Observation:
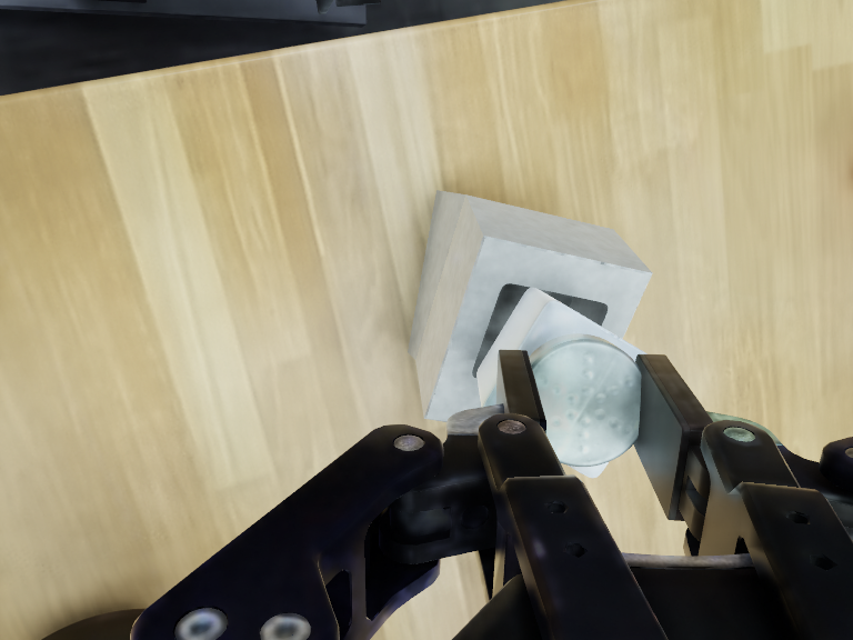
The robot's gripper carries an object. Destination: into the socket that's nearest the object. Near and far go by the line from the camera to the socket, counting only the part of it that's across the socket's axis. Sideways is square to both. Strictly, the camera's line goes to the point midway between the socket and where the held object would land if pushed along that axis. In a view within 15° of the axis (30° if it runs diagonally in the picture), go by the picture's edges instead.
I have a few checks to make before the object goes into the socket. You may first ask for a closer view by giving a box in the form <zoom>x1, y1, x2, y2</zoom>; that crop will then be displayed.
<zoom>360, 160, 770, 570</zoom>
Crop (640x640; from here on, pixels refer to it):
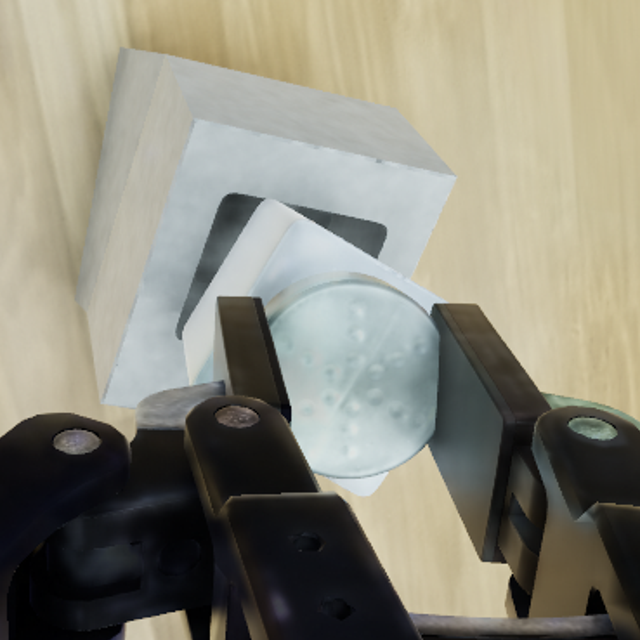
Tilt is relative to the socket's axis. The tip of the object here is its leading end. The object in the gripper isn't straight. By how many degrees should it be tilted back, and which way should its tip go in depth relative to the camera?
24°, tip toward the camera
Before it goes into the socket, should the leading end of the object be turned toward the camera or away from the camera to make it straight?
toward
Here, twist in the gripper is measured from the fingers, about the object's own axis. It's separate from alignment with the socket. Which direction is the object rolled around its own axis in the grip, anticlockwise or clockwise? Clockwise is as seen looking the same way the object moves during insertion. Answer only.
clockwise
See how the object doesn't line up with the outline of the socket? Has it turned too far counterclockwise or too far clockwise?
clockwise
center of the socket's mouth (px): (279, 283)
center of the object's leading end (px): (293, 308)
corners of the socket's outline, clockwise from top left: (224, 189), (392, 225), (329, 368), (171, 339)
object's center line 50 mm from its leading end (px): (333, 359)
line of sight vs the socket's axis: 34°
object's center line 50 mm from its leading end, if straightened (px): (365, 465)
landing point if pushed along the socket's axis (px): (281, 283)
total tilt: 24°
